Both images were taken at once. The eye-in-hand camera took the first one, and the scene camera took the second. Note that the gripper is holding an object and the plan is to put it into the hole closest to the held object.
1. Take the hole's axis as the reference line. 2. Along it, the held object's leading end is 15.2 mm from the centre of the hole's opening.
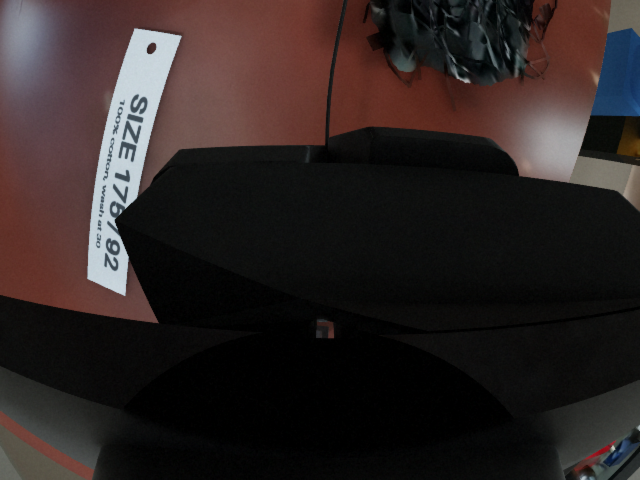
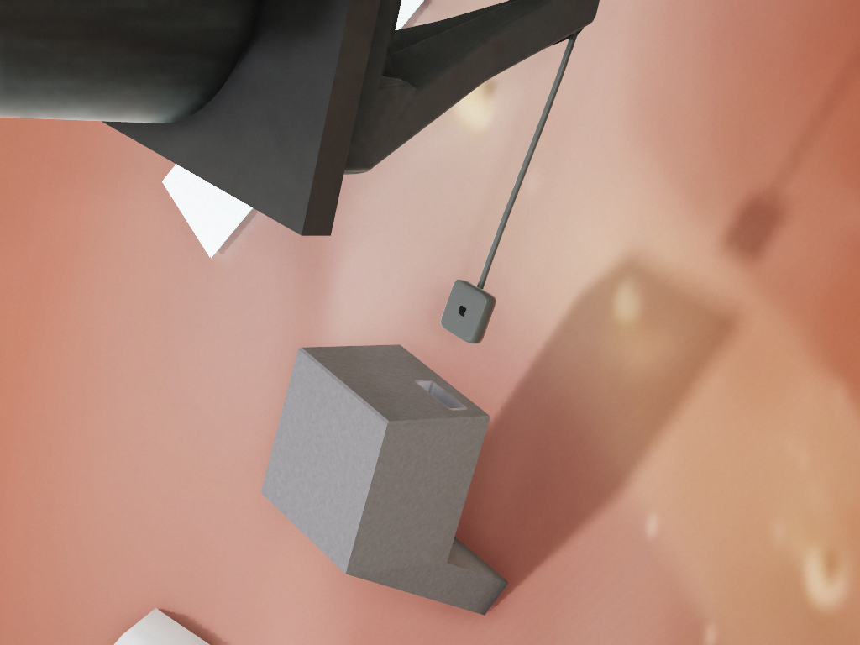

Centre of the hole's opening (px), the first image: [308, 333]
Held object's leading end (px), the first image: [317, 320]
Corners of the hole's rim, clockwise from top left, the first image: [296, 328], [320, 331], [320, 338], [295, 335]
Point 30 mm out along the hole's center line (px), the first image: [313, 294]
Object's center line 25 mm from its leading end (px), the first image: [320, 277]
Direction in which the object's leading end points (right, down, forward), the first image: [-0.06, 0.86, 0.50]
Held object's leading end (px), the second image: [458, 336]
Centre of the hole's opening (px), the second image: [440, 394]
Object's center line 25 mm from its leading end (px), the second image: [501, 224]
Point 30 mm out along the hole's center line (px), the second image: [478, 264]
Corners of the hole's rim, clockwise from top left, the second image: [415, 381], [432, 381], [465, 407], [448, 408]
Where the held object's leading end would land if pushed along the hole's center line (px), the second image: [439, 402]
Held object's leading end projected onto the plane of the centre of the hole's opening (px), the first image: [314, 338]

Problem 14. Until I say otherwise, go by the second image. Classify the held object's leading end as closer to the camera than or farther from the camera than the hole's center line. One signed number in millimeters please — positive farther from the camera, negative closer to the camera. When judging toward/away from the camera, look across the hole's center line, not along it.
-4

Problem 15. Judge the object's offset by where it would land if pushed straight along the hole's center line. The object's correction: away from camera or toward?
Away from the camera.

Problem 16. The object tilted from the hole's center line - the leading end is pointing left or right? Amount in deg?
4 degrees left

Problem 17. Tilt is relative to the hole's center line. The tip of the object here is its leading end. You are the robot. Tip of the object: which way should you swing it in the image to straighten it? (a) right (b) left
a

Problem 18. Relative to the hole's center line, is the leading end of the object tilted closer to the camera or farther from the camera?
Closer

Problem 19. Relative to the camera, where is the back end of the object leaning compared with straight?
Away from the camera

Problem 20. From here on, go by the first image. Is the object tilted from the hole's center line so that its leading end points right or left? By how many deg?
2 degrees right
